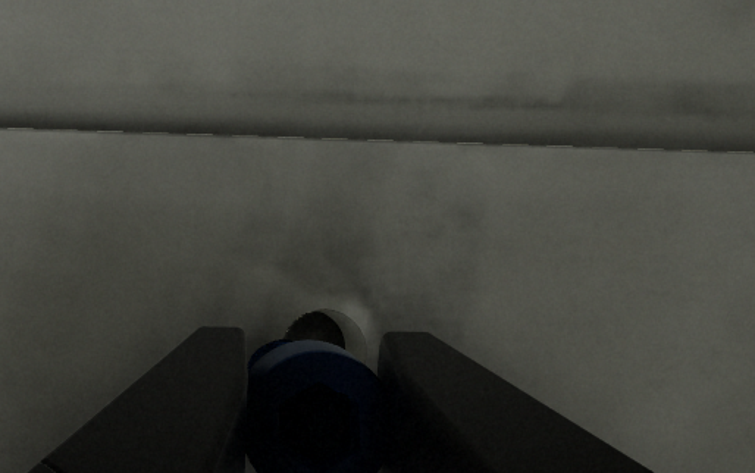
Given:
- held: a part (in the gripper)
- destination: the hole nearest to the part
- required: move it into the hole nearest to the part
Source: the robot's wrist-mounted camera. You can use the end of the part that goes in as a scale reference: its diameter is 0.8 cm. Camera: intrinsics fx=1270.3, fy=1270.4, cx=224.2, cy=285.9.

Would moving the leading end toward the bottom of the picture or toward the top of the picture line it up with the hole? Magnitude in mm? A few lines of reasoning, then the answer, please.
Leading end at [282, 377], hole at [324, 352]
Gap along the axis ≈ 1.7 mm
Pushed straight in, it lands at [280, 376]
Its miss has a component of 24.0 px toward the bottom of the picture
Scale that way ≈ 9.54 px/mm
Offset = 24.0 / 9.54 = 2.5 mm
Final answer: 2.5 mm up
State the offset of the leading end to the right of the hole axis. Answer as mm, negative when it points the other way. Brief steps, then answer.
Leading end at [282, 377], hole at [324, 352]
Gap along the axis ≈ 1.7 mm
Pushed straight in, it lands at [280, 376]
Its miss has a component of 43.5 px to the left
Scale that way ≈ 9.47 px/mm
Offset = 43.5 / 9.47 = 4.6 mm
Final answer: -4.6
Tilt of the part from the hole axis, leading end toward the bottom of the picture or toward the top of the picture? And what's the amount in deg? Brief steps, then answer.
Leading end at [282, 377]
20 mm back along its center line: [306, 410]
If it were straight, that would be at [308, 390]
The difference has a component of 20.0 px toward the bottom of the picture
At about 11.41 px/mm, that's 20.0 / 11.41 = 1.8 mm
Its back end leans asin(1.8 / 20) = 5° that way, so its leading end points toward the top of the picture
Final answer: 5° up
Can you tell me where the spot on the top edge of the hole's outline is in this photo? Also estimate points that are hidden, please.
[324, 309]
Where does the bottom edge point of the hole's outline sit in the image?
[324, 395]
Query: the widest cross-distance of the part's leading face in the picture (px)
79
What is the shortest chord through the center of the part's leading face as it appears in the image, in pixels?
76
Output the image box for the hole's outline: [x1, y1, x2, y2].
[282, 310, 365, 394]
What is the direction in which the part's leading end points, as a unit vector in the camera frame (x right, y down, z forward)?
[-0.06, -0.07, 1.00]
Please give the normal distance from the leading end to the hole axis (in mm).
5.2
